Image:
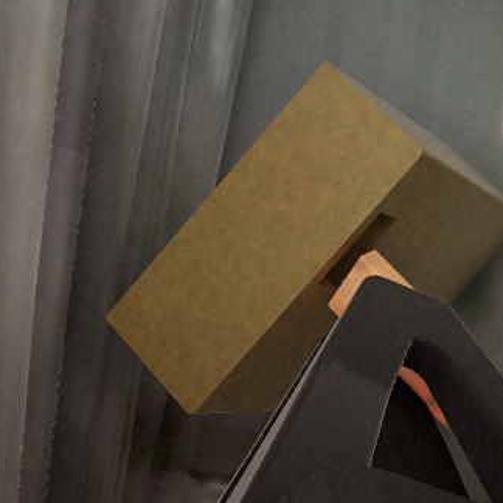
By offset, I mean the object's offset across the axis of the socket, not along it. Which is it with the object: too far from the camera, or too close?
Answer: Too close to the camera, 1.8 mm.
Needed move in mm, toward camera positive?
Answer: -1.8 mm
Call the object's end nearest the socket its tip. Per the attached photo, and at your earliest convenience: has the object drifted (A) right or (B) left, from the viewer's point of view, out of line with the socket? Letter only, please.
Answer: B
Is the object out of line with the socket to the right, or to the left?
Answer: left
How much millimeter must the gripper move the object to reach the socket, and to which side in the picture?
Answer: 3.7 mm to the right
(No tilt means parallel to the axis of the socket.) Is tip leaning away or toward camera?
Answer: toward
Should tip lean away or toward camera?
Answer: away
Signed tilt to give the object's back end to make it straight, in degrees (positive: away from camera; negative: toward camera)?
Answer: -3°
